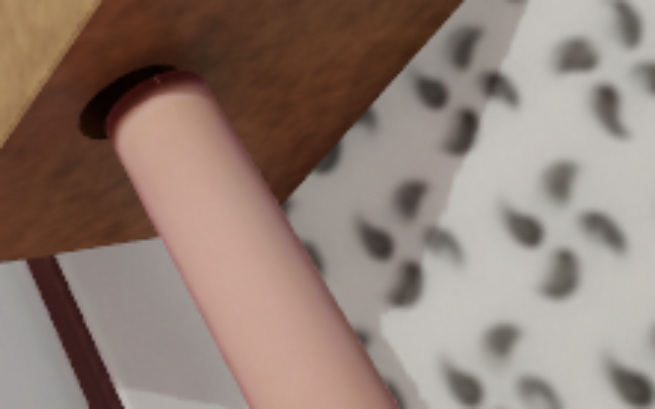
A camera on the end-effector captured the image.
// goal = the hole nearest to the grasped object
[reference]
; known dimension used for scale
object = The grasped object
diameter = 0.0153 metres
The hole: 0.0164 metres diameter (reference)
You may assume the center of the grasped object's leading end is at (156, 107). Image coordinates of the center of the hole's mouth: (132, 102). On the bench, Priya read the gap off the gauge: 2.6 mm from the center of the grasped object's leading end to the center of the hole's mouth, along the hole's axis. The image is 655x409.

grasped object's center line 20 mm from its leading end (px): (222, 226)
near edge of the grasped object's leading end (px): (142, 82)
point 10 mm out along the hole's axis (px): (164, 160)
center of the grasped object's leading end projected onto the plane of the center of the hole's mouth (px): (147, 93)
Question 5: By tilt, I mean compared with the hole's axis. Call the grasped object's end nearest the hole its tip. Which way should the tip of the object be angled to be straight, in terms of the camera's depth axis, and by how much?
Toward the camera, 3.7°
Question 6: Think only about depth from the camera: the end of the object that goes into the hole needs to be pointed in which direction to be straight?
Toward the camera
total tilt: 3.8 deg
